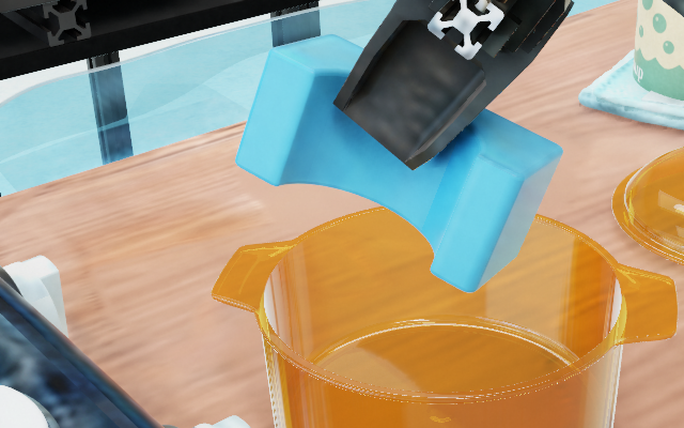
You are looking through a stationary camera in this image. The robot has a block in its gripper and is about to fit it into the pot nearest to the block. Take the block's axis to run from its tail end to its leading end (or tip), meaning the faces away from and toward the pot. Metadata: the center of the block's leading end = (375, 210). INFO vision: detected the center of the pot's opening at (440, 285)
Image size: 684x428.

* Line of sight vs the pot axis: 59 degrees
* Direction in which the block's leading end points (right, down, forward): [-0.31, 0.85, 0.42]
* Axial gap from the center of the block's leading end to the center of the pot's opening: 18.0 mm
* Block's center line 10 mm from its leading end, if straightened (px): (374, 172)
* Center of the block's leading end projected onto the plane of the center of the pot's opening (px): (378, 277)
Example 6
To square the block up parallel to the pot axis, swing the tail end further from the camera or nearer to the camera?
Nearer
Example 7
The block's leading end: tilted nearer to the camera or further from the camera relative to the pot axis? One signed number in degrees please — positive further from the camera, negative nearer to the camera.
-2
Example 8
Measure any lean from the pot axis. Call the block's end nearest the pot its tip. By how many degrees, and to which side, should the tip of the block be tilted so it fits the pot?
21° to the right
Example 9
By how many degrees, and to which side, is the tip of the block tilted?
21° to the left
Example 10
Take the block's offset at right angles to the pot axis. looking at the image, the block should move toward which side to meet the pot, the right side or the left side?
the right side
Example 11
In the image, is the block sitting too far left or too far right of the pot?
Left
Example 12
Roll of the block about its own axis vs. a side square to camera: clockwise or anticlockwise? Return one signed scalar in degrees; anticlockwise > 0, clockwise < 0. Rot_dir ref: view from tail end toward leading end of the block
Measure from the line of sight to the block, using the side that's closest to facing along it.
-19
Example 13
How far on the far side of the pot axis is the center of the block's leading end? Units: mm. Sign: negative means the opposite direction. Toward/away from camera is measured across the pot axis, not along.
4.5
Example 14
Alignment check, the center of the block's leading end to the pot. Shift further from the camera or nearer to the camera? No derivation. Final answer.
Nearer
